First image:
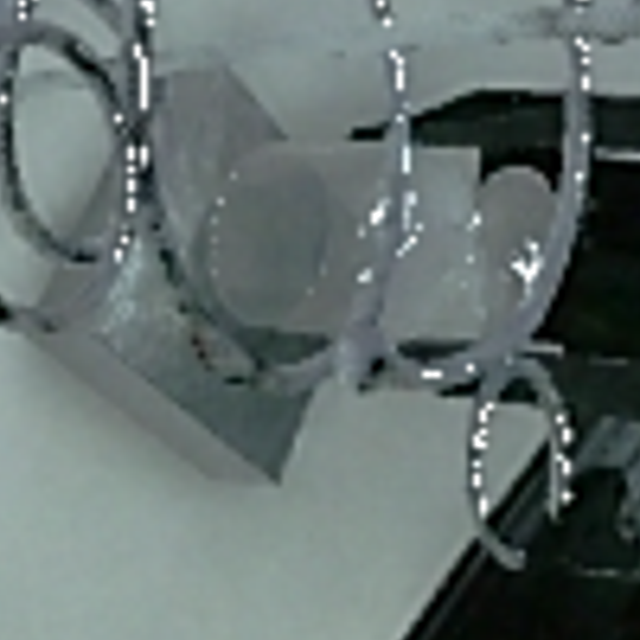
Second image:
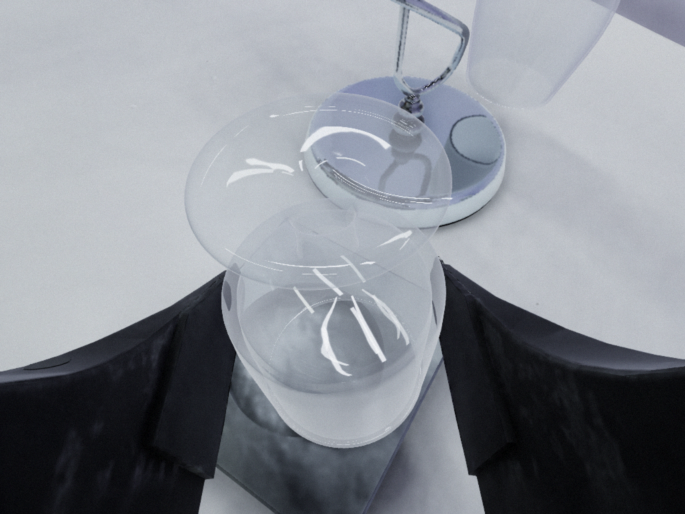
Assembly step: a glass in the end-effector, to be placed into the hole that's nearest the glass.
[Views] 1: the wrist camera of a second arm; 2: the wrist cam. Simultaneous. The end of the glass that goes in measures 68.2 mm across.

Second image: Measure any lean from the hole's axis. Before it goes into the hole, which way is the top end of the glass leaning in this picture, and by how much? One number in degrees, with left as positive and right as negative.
4°
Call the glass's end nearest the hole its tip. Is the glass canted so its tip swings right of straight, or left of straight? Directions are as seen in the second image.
Right
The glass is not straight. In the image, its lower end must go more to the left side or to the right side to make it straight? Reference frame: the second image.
left
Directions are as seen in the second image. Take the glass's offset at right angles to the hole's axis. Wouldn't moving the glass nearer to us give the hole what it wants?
No
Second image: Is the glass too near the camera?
Yes
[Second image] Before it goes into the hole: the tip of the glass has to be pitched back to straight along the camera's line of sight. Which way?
Away from the lens
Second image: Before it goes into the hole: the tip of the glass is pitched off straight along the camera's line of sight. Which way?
Toward the lens
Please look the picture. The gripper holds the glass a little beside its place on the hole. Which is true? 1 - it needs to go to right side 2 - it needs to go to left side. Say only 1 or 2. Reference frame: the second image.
2
